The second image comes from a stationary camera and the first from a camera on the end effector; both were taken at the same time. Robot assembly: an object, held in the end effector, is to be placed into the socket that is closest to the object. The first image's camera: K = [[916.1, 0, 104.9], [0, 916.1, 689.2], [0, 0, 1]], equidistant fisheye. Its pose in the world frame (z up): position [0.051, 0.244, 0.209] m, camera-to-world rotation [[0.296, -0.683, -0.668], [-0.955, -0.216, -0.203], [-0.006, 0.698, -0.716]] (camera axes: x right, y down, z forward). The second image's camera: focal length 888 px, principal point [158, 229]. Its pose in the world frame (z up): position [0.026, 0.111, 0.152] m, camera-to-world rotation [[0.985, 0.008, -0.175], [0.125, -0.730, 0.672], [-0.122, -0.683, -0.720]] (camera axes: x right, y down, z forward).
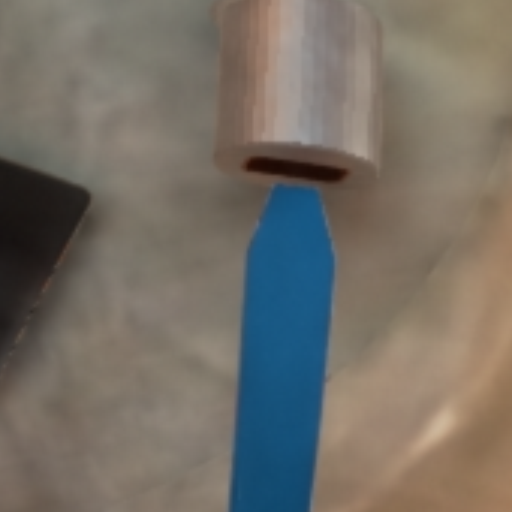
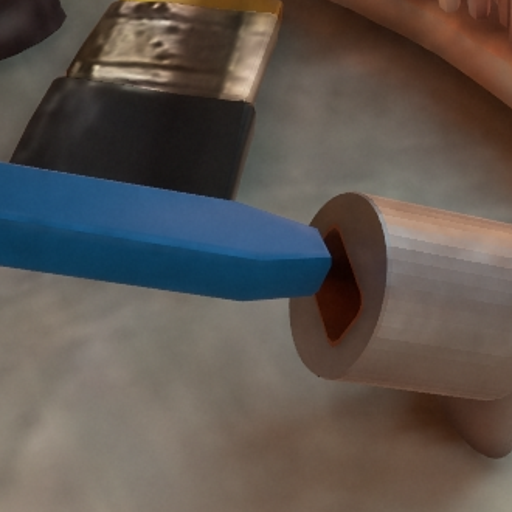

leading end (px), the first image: [295, 188]
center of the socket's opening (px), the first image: [295, 169]
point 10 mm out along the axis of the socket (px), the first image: [292, 221]
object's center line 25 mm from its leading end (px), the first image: [285, 323]
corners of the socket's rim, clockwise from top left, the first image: [252, 155], [350, 170], [335, 183], [242, 170]
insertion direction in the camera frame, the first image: [0.07, -0.95, -0.30]
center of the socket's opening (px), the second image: [333, 283]
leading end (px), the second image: [316, 262]
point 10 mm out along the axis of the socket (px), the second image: [277, 274]
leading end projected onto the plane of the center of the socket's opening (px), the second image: [342, 267]
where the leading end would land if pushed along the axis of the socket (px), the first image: [296, 164]

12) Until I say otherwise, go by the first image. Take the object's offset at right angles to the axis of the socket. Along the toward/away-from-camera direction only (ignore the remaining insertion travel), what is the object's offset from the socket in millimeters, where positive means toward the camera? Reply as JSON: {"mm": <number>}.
{"mm": 3}

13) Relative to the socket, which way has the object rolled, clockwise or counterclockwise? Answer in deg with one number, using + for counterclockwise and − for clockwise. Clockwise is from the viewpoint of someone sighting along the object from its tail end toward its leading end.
9

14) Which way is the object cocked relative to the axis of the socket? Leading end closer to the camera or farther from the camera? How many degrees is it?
1 degree closer

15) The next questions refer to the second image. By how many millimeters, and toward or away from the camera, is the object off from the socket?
2 mm toward the camera.

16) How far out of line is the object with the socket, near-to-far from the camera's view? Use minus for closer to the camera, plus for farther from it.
-2 mm

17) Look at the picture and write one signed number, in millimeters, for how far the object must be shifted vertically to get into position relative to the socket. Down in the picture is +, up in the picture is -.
+3 mm

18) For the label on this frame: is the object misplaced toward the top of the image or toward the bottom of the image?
Top
